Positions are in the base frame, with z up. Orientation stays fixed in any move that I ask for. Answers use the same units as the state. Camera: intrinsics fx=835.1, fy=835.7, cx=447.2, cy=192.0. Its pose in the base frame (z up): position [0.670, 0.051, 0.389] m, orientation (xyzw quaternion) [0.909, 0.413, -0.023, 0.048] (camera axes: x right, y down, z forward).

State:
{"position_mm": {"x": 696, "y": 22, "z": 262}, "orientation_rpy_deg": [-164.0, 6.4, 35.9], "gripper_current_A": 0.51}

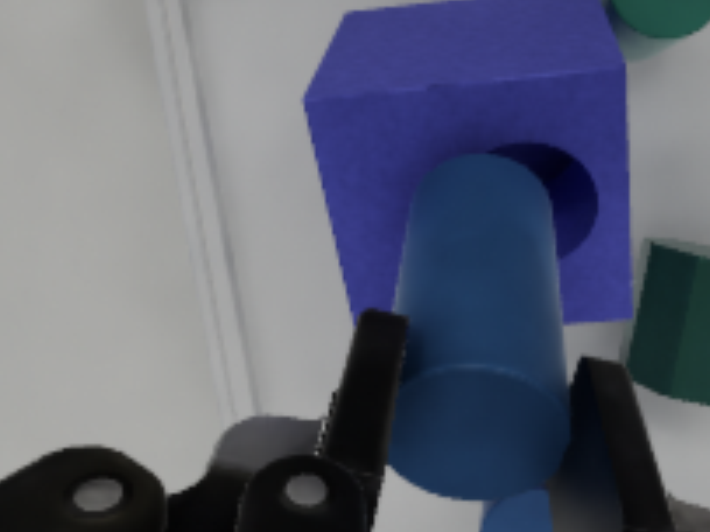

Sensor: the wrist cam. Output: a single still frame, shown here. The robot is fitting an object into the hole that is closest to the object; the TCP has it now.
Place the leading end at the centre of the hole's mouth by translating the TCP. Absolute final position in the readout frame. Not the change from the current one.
{"x": 701, "y": 30, "z": 258}
